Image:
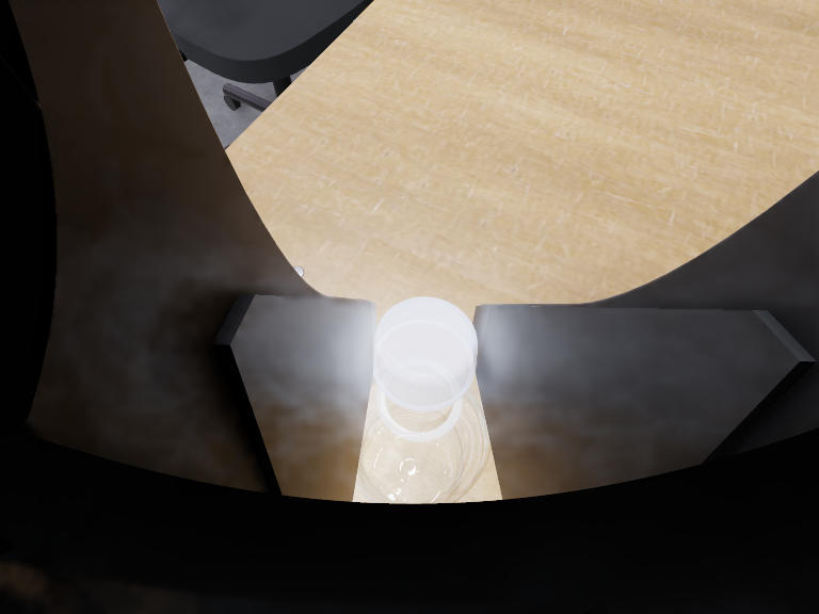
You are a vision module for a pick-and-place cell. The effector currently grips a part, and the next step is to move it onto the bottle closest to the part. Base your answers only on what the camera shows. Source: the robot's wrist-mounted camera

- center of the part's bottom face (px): (423, 362)
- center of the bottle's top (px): (419, 397)
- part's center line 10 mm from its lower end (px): (425, 344)
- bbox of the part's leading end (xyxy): [371, 318, 474, 411]
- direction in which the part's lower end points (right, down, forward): [-0.04, 0.56, 0.83]
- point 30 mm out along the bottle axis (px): (424, 365)
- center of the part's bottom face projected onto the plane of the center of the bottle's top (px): (418, 398)
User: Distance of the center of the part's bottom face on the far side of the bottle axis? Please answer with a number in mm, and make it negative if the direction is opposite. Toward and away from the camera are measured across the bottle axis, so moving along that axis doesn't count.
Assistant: -0.5
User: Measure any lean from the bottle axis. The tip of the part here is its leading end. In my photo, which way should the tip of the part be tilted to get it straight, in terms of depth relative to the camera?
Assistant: Away from the camera
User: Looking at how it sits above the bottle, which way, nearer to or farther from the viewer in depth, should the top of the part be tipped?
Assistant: Toward the viewer
